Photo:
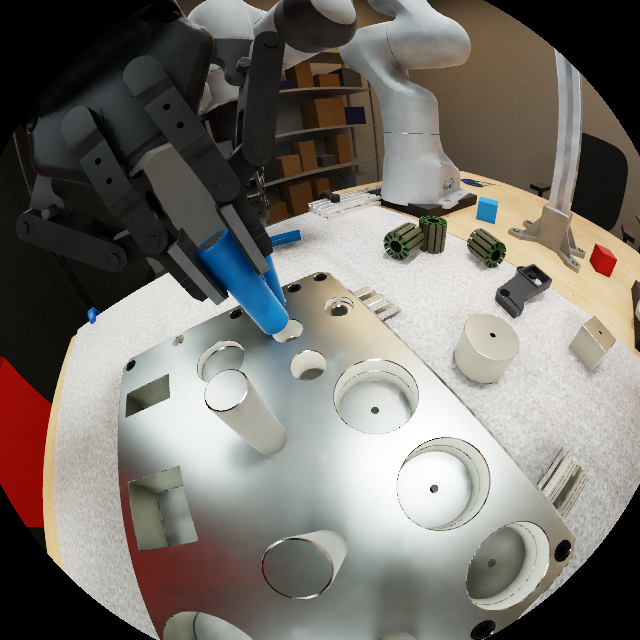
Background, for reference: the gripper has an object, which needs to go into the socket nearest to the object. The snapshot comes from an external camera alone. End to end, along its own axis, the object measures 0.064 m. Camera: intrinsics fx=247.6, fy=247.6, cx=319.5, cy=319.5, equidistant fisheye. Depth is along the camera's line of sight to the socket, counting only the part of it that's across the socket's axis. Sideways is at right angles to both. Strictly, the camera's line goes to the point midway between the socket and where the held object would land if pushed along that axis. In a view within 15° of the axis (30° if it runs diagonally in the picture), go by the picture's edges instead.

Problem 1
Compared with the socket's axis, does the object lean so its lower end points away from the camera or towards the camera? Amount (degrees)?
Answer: away, 2°

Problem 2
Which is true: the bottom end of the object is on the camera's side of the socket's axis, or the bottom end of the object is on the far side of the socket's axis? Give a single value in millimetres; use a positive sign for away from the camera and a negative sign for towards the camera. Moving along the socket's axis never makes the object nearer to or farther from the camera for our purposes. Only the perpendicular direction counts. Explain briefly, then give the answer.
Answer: Lower end at (275,322), socket at (287,330)
Gap along the axis ≈ 3.3 mm
Pushed straight in, it lands at (277,326)
Its miss has a component of 6.7 px away from the camera
Scale that way ≈ 1.12 px/mm
Offset = 6.7 / 1.12 = 6.0 mm
Answer: 6.0

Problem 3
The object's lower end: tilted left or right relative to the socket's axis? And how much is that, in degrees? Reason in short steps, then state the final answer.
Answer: Lower end at (275,322)
50 mm back along its center line: (227,261)
If it were straight, that would be at (250,249)
The difference has a component of 24.8 px left
At about 2.05 px/mm, that's 24.8 / 2.05 = 12.1 mm
Its rear end leans asin(12.1 / 50) = 14° that way, so its lower end points right
Answer: right, 14°
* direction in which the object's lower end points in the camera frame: [0.36, 0.60, 0.72]
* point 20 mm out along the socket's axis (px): (278,304)
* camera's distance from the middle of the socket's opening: 14.7 cm
